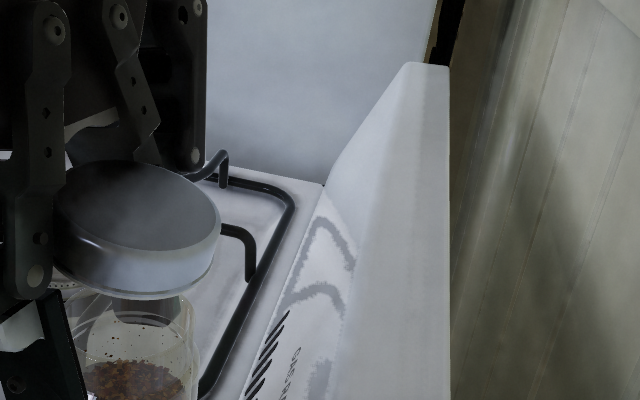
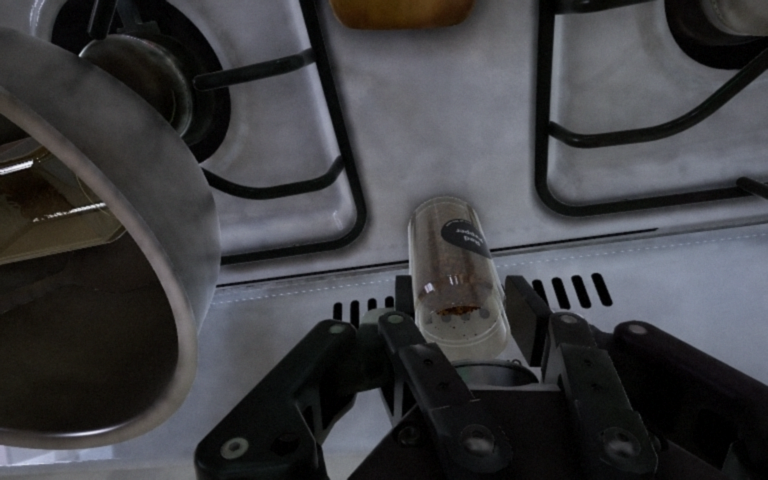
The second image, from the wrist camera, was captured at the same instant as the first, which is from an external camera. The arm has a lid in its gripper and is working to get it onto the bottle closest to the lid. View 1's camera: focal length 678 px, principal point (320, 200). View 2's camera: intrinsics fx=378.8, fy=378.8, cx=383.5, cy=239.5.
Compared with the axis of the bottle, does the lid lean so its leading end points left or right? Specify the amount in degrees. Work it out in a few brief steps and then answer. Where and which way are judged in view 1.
Leading end at (129, 244)
10 mm back along its center line: (137, 214)
If it were straight, that would be at (130, 211)
The difference has a component of 6.9 px right
At about 3.92 px/mm, that's 6.9 / 3.92 = 1.8 mm
Its tail end leans asin(1.8 / 10) = 10° that way, so its leading end points left
=> left, 10°
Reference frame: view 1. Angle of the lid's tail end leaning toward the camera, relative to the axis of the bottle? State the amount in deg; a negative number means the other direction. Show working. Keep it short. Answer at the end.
If it were straight, the lid would be seen about 58° from end-on
It's seen about 54° from end-on
Its tail end leans 58 - 54 = 4° toward the camera, so its leading end points away from the camera
=> 4
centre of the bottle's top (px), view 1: (127, 317)
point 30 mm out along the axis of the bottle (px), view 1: (129, 227)
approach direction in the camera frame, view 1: [-0.14, 0.88, 0.45]
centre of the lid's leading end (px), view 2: (472, 389)
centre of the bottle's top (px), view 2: (462, 337)
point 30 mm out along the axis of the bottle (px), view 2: (474, 402)
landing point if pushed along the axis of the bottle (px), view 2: (462, 338)
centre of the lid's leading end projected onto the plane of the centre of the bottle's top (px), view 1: (128, 317)
